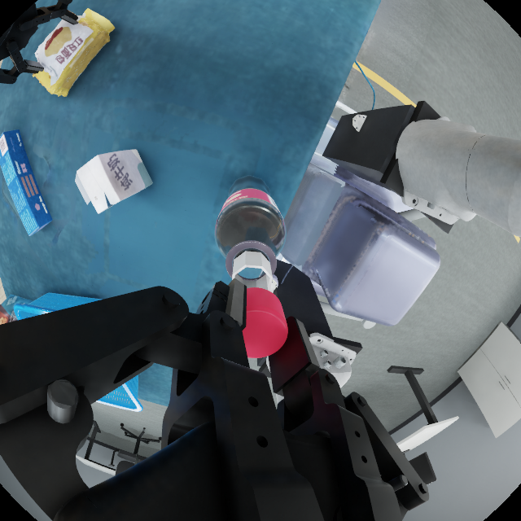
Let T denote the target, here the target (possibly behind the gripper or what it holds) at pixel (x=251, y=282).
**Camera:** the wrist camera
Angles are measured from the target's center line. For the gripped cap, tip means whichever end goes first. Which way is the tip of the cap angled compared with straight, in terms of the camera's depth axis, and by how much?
Away from the camera, 10°
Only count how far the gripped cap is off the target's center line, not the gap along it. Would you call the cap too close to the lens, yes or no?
No
